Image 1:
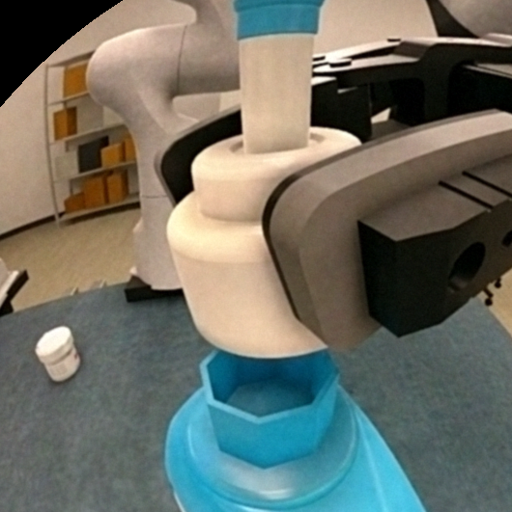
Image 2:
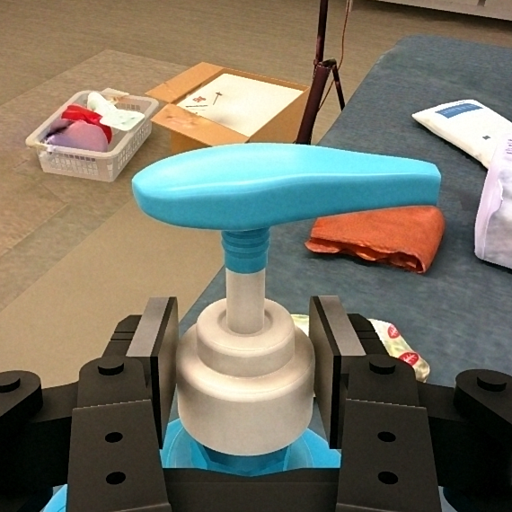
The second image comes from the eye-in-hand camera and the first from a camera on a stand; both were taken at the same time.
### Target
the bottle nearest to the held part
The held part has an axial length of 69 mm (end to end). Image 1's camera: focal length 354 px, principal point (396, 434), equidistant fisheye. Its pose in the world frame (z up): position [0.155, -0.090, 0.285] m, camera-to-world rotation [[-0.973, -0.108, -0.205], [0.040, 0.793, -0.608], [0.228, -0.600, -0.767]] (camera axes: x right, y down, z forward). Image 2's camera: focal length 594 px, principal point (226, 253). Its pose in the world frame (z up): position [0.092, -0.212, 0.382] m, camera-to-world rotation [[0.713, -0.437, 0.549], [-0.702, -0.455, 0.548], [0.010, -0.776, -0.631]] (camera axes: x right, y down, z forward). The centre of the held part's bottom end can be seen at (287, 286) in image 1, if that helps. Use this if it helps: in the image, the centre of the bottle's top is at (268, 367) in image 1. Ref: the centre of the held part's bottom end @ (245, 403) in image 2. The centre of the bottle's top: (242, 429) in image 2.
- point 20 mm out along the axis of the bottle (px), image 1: (267, 282)
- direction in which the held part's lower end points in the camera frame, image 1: [-0.13, 0.49, 0.86]
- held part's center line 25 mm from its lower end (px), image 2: (245, 326)
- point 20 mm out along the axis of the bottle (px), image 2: (244, 385)
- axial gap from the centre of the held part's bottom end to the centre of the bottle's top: 18 mm
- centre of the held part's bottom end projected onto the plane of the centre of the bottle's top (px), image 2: (243, 442)
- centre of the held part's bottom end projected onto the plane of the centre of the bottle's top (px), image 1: (284, 358)

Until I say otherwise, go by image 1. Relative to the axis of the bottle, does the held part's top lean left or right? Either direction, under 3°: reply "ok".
left

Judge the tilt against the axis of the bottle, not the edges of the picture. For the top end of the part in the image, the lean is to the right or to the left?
left

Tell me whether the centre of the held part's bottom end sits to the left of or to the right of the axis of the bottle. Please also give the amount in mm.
4 mm right

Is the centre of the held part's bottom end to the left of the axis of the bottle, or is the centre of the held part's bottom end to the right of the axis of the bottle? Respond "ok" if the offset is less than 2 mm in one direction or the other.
right

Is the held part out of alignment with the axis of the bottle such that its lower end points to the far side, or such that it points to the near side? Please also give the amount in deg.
7° to the far side

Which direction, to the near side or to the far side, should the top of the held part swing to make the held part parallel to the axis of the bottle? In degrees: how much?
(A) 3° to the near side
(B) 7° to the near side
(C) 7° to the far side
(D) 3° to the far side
C

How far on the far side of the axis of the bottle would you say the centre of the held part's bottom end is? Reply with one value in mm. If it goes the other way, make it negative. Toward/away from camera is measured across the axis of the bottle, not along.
3

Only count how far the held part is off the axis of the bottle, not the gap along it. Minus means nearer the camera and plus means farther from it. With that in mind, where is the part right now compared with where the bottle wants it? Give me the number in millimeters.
+3 mm
